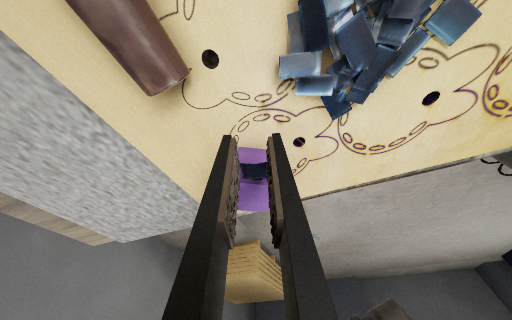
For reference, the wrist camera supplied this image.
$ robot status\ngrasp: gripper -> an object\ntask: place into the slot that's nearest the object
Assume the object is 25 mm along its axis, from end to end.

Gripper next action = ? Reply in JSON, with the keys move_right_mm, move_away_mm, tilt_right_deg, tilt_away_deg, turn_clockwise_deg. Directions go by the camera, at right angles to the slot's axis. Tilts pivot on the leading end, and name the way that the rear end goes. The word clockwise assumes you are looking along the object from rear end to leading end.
{"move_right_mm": -0.4, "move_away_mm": 4.8, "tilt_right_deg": 7, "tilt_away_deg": 24, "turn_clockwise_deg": 0}
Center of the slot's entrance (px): [254, 178]
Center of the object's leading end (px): [255, 178]
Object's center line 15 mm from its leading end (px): [254, 169]
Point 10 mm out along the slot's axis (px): [256, 168]
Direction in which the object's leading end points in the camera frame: [0.05, 0.44, 0.90]
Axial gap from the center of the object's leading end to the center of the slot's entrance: 5.2 mm
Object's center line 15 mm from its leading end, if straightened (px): [258, 162]
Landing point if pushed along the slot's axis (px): [254, 183]
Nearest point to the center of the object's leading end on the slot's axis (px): [255, 173]
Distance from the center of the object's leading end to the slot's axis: 4.8 mm
